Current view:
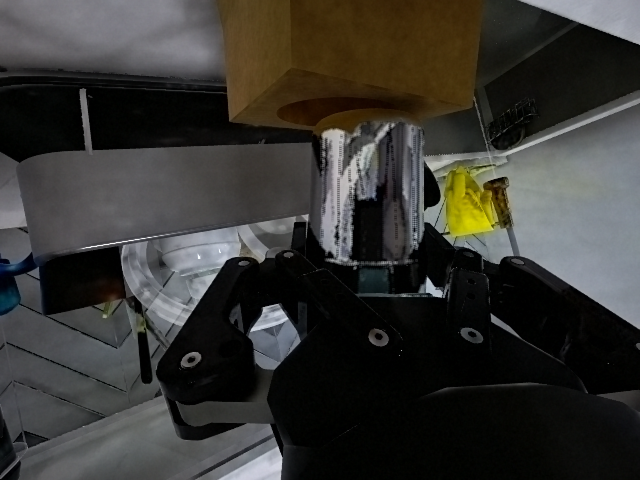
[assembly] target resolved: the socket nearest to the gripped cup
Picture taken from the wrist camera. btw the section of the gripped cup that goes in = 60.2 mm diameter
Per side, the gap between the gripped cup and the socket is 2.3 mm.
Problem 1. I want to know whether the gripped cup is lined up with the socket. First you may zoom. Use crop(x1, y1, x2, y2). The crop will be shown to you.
crop(250, 30, 570, 350)
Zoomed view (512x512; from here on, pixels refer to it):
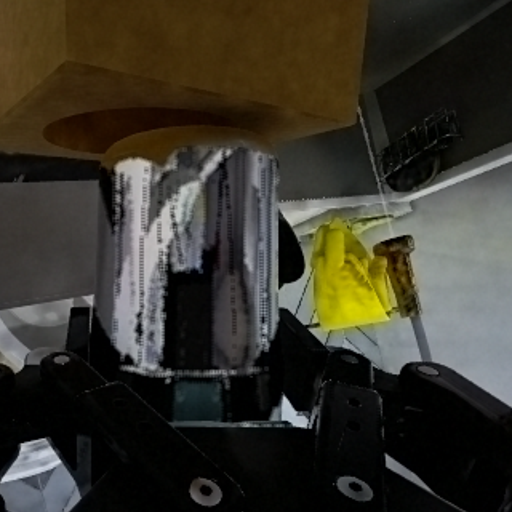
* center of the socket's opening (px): (139, 136)
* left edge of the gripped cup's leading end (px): (106, 152)
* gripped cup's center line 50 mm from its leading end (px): (182, 301)
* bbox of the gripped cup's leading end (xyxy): [106, 122, 272, 169]
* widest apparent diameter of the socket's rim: 197 px
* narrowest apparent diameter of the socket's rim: 48 px
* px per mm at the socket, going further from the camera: 0.7
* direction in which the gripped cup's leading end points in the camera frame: [0.00, -0.99, -0.13]
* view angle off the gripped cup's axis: 75°
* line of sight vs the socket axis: 78°
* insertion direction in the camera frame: [0.00, -0.98, -0.21]
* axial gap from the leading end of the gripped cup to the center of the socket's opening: 4.8 mm
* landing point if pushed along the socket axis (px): (186, 134)
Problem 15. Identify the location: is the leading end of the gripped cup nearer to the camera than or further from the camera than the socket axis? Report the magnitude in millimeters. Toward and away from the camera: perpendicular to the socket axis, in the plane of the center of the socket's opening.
Can't tell exactly from this view: somewhere between 6.0 mm nearer and 4.0 mm further. A closer look or another angle would help.
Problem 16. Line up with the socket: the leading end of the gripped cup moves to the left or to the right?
left
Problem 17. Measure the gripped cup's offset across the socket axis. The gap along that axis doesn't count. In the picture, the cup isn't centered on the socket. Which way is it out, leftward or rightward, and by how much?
Rightward, 15.6 mm
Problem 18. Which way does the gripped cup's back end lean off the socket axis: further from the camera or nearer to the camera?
nearer
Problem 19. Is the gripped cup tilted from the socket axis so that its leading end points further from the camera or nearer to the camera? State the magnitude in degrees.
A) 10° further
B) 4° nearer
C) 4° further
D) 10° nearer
C
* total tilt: 4°
